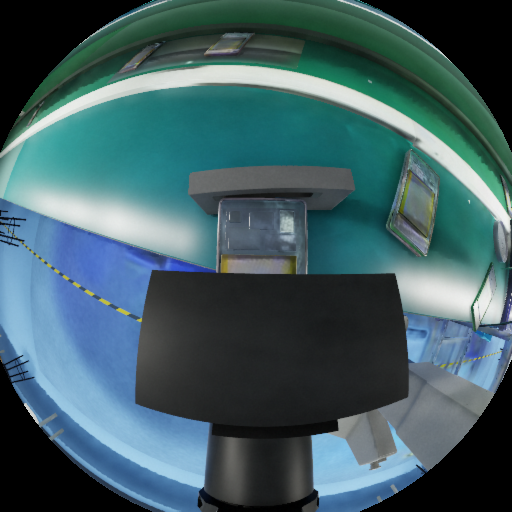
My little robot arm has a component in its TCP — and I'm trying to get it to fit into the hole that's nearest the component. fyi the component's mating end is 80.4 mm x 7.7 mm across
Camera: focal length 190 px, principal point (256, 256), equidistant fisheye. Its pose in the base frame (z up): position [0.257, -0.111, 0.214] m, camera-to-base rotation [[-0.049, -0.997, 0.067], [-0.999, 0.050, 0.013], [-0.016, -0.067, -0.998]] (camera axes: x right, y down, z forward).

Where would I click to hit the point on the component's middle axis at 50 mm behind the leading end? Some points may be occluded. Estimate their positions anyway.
(262, 253)
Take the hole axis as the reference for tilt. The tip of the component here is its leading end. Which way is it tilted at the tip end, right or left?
right
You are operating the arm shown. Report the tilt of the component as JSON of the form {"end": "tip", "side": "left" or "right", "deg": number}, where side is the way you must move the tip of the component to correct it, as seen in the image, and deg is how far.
{"end": "tip", "side": "left", "deg": 4.2}
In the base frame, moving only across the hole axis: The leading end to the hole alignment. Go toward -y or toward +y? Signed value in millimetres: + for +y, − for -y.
-5.0
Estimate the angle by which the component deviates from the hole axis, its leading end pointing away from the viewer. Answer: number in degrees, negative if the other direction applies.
-1.8
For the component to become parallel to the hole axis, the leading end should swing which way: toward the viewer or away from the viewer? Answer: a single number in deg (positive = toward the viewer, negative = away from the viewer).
-1.8
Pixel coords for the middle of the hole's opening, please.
(268, 195)
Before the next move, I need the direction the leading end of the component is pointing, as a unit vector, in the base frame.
[1.00, -0.07, 0.04]
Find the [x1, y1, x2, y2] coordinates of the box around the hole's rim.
[222, 192, 313, 200]
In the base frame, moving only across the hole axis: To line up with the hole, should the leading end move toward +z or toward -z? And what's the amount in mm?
Can't tell exactly from this view: probably between 3.0 mm -z and 8.0 mm +z. A closer look or another angle would help.
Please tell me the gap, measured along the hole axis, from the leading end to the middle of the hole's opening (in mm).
2.9 mm
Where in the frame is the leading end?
(263, 198)
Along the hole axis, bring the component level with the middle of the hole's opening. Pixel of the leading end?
(263, 195)
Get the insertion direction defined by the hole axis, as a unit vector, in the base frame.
[1.00, 0.00, 0.00]
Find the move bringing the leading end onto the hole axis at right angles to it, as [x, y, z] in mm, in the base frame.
[0.0, -5.0, 0.2]
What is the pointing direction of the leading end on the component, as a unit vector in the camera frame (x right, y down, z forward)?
[0.02, -1.00, 0.03]
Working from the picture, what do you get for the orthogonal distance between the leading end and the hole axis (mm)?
5.0 mm
